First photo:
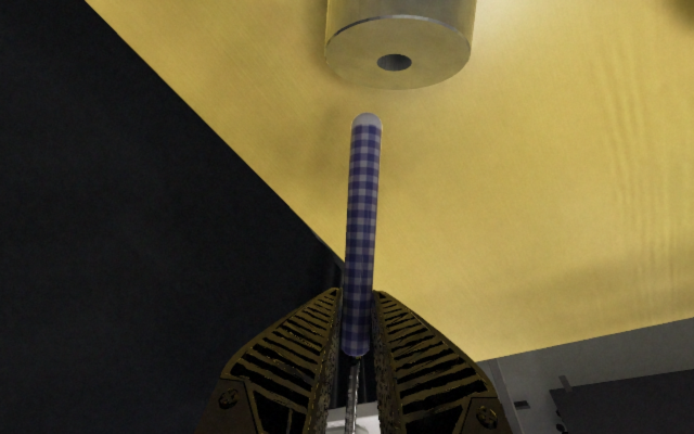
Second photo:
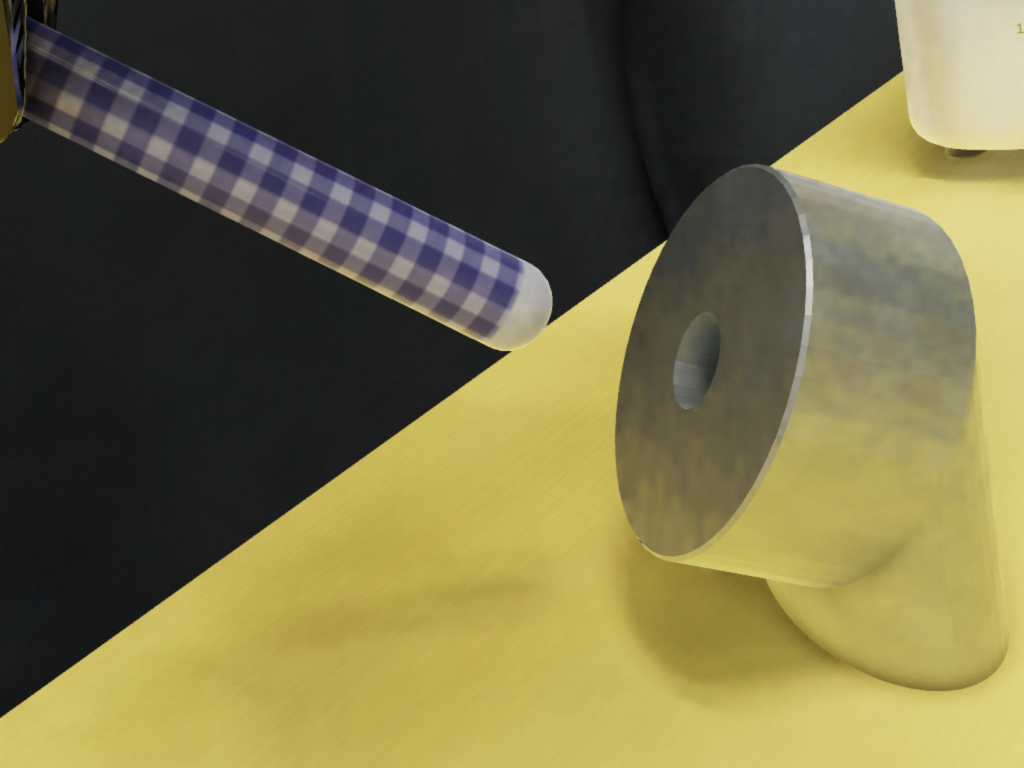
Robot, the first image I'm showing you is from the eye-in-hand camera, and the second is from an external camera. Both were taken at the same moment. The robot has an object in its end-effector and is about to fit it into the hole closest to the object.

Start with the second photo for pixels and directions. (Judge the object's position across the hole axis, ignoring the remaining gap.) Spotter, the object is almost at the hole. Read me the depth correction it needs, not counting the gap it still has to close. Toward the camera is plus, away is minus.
+9.7 mm
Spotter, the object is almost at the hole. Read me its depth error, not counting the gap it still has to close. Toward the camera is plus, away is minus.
-9.7 mm
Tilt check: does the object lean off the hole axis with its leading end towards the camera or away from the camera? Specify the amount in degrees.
5° away
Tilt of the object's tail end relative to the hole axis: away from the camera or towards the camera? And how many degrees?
5° towards
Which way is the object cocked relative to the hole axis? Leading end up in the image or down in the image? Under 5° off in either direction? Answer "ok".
Down
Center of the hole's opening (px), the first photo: [394, 63]
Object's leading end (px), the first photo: [367, 114]
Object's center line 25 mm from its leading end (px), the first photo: [364, 169]
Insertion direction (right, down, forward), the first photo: [0.08, -0.99, -0.09]
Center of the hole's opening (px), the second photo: [696, 360]
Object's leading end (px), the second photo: [543, 323]
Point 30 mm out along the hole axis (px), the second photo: [502, 314]
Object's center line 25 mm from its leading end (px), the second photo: [396, 247]
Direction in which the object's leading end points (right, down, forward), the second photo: [0.84, 0.41, 0.35]
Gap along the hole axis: 21.0 mm
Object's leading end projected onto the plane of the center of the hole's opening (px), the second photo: [670, 353]
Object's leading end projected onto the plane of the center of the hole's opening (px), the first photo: [371, 64]
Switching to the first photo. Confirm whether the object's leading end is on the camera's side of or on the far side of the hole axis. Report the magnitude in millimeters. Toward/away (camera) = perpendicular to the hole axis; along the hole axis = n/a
1.8 mm to the far side
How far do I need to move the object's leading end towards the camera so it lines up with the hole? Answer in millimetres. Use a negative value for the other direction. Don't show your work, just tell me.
1.8
